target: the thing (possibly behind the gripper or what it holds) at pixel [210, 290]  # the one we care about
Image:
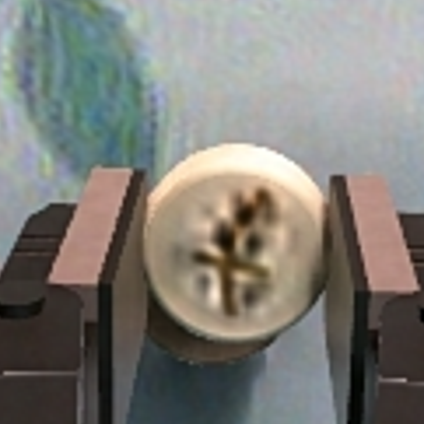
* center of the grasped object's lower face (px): [238, 230]
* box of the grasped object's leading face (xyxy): [147, 142, 329, 315]
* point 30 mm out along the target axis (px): [194, 403]
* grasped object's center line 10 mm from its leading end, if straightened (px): [234, 261]
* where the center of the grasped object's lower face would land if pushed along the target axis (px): [239, 221]
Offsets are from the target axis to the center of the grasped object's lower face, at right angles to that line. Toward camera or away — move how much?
10.6 mm away from the camera.
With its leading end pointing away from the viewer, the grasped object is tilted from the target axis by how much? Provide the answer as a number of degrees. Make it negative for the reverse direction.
4
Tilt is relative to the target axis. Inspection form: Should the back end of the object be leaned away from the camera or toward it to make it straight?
The back end should be leaned 4° away from the camera.
